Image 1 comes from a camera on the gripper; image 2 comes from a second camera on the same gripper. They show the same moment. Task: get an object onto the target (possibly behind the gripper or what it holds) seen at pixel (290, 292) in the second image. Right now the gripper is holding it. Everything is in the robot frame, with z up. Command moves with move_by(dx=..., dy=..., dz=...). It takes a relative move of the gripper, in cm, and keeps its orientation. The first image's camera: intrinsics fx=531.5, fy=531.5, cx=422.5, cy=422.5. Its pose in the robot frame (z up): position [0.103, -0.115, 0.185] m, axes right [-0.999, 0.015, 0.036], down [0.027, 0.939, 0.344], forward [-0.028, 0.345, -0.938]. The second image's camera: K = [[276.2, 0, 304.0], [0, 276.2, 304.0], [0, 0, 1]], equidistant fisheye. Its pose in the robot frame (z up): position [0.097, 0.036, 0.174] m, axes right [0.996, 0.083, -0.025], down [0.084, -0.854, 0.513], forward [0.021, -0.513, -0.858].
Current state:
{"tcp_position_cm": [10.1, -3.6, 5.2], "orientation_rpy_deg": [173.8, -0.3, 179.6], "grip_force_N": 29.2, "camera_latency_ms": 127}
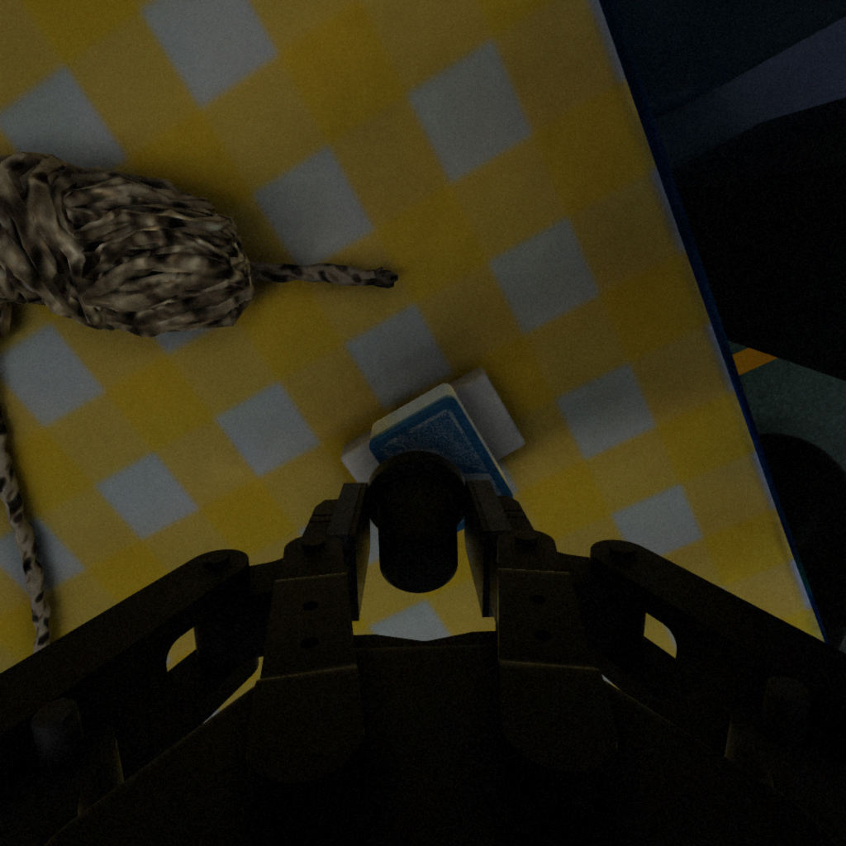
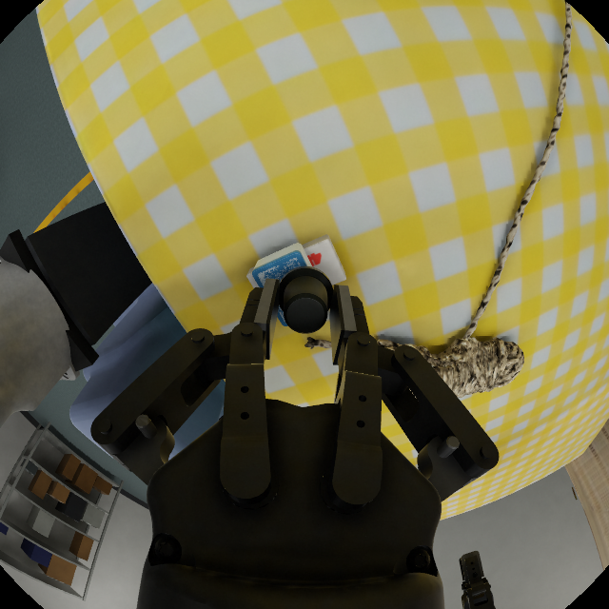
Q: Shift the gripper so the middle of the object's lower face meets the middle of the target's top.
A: move_by(dx=-0.8, dy=-0.3, dz=-0.5)

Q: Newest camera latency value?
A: 127 ms
